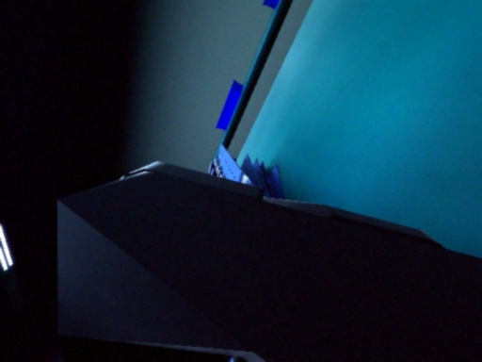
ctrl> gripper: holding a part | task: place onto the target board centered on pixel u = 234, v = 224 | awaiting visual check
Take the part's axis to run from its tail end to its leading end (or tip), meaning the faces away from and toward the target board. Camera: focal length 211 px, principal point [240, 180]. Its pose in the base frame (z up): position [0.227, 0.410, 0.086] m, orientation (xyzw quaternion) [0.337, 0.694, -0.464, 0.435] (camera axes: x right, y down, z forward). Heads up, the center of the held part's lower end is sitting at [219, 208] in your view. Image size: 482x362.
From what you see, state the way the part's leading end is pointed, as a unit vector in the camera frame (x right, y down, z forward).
[0.95, 0.18, 0.24]

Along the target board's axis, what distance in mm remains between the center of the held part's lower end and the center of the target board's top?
17.4 mm

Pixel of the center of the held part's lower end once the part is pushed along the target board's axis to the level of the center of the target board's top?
[236, 213]

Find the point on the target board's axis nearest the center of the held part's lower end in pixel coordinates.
[216, 218]

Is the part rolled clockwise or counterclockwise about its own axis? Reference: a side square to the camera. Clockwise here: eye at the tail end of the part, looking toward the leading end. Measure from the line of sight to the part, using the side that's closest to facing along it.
Clockwise

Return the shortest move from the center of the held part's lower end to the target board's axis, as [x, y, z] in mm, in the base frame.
[6.8, 9.1, 0.0]

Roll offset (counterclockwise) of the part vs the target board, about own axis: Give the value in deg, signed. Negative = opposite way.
5

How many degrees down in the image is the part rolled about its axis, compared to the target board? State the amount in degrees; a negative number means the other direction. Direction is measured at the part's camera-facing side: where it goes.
-5

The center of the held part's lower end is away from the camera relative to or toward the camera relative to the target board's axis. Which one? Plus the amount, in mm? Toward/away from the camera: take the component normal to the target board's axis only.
Can't tell exactly from this view: probably between 10.0 mm toward and 8.0 mm away. I'd look again from closer, or from another side.

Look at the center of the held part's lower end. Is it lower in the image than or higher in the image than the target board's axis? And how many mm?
10.3 mm higher

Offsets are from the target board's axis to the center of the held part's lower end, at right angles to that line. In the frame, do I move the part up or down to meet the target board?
down

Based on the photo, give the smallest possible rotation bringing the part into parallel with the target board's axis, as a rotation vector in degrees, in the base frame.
[6, -9, 0]

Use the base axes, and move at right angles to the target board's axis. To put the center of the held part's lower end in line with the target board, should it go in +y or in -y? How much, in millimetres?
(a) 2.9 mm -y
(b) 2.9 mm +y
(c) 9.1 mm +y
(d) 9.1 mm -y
c

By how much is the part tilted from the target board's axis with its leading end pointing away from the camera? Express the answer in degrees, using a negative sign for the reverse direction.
1
